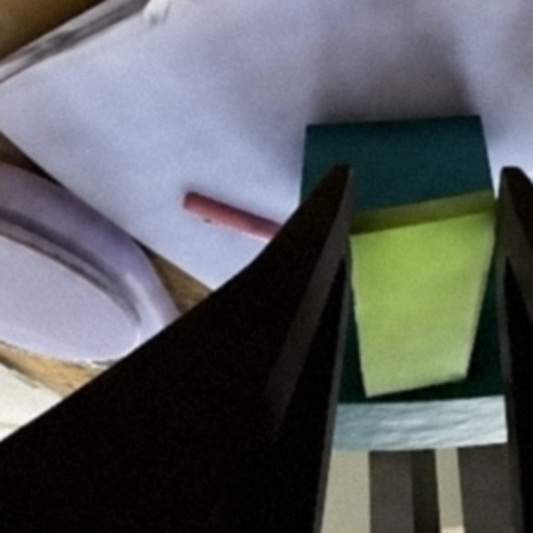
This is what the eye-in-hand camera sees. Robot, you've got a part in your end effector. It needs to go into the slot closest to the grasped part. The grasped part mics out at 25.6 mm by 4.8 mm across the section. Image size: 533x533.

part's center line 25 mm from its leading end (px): (416,340)
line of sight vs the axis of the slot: 22°
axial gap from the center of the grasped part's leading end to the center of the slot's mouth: 0.8 mm
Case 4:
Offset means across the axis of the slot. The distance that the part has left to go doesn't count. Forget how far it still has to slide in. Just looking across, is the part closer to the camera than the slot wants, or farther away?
closer
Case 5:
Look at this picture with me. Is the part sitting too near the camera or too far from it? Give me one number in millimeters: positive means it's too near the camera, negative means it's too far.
+4.3 mm
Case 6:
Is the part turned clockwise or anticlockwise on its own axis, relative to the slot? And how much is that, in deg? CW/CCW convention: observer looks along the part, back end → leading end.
10° anticlockwise
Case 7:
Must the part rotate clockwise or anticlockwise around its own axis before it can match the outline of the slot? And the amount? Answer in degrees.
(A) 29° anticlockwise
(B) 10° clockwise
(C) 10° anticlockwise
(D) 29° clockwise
B
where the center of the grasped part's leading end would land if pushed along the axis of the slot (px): (414,381)
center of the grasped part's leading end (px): (414,380)
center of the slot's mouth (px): (423,366)
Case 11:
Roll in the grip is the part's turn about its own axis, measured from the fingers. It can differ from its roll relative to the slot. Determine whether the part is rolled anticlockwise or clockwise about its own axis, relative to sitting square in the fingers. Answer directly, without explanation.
anticlockwise
